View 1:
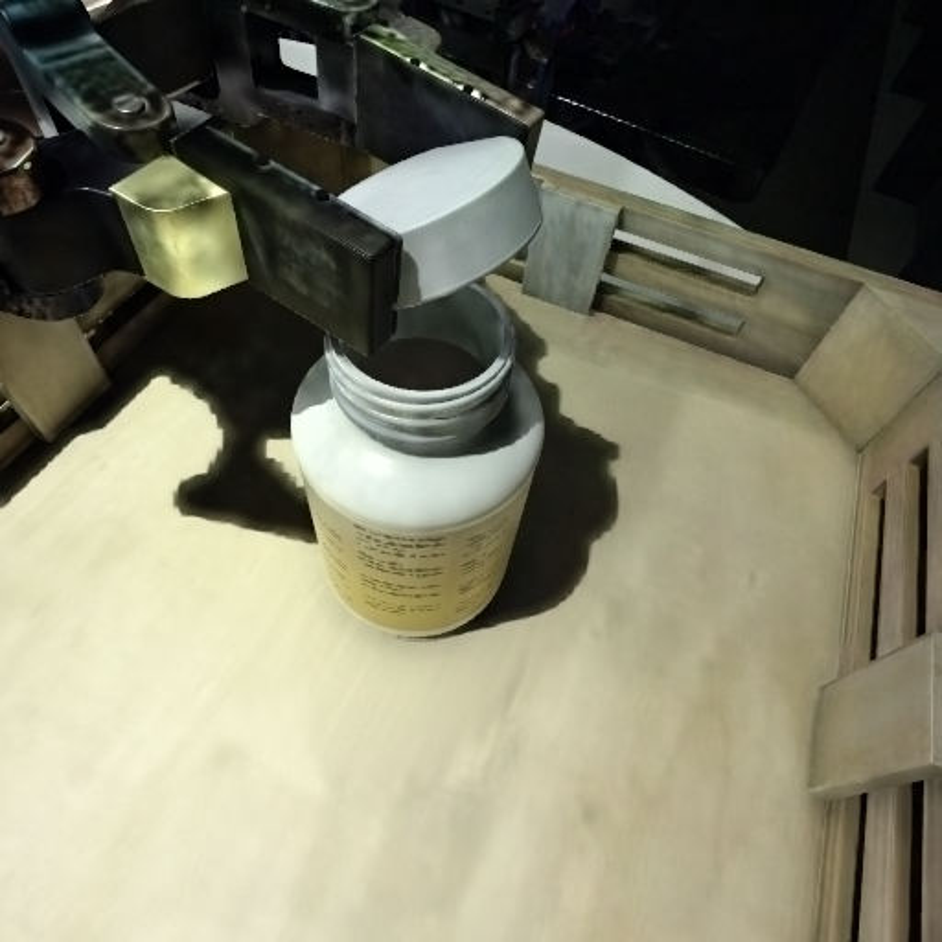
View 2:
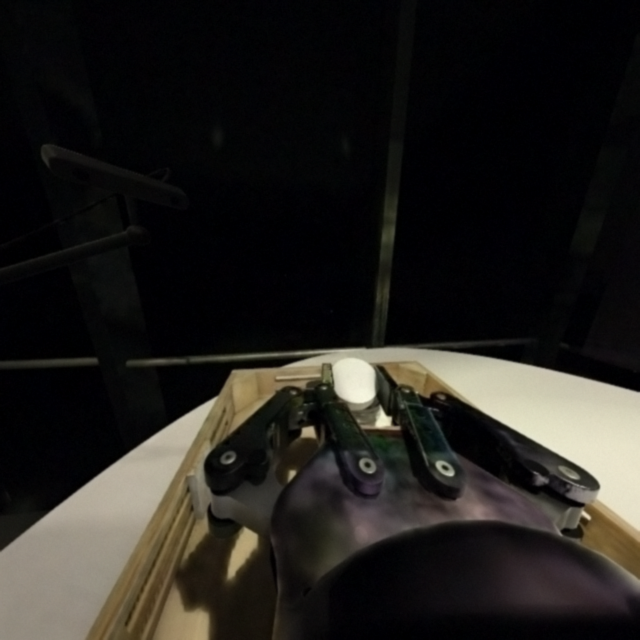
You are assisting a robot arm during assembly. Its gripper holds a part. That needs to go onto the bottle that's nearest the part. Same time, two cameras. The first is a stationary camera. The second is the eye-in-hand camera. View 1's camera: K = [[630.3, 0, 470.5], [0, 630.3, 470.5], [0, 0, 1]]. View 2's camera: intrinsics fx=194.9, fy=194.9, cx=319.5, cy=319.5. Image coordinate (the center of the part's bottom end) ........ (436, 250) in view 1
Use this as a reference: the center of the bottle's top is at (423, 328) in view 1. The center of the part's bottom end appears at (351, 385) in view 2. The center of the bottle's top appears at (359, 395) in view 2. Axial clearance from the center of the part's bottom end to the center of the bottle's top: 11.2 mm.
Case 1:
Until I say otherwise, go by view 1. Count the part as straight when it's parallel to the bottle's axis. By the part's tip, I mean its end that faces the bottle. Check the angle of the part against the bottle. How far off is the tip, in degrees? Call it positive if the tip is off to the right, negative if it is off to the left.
+23°
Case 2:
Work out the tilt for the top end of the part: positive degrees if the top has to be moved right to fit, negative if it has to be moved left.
+23°
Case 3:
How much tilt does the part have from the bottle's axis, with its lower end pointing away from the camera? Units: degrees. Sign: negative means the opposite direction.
-15
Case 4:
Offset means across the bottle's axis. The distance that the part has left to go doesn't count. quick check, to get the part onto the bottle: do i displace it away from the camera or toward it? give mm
toward the camera, 8.5 mm
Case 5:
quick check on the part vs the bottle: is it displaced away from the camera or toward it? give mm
away from the camera, 8.5 mm
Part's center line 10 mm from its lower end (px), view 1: (415, 196)
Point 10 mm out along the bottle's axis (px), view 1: (424, 286)
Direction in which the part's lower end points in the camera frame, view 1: [0.33, 0.71, 0.63]
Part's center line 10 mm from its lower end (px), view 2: (353, 379)
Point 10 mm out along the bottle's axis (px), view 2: (360, 385)
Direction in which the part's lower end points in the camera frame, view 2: [-0.03, 0.72, 0.69]
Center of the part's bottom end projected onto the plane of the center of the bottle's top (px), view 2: (351, 397)
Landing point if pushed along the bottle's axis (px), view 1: (434, 298)
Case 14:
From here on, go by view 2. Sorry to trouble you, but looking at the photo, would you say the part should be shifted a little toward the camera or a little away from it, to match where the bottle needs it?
away
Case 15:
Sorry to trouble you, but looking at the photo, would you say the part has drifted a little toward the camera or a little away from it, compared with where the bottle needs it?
toward
